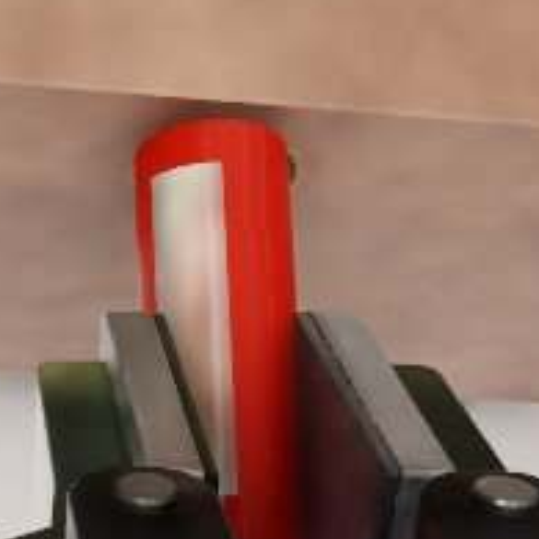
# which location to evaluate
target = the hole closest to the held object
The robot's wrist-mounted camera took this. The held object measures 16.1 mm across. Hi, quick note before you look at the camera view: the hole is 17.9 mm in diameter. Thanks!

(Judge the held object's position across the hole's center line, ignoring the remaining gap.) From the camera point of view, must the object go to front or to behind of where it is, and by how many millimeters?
To behind, 8.7 mm
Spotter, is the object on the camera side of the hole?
Yes
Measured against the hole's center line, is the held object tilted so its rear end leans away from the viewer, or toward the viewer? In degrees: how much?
4° away
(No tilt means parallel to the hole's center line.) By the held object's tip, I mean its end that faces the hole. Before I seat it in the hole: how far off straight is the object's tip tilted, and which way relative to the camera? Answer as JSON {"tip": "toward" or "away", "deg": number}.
{"tip": "toward", "deg": 4}
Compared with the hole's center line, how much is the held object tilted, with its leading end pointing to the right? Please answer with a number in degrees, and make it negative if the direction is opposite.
1
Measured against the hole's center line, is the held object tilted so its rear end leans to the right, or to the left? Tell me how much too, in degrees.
1° left
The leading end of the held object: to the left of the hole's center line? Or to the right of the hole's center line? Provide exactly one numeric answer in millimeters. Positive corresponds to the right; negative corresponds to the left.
-0.3
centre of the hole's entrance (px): (214, 177)
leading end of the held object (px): (209, 152)
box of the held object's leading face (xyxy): [133, 117, 286, 184]
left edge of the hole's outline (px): (133, 184)
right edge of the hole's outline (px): (297, 170)
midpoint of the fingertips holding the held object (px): (214, 395)
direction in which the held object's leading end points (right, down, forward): [0.01, -0.96, 0.29]
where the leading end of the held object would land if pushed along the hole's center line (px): (208, 138)
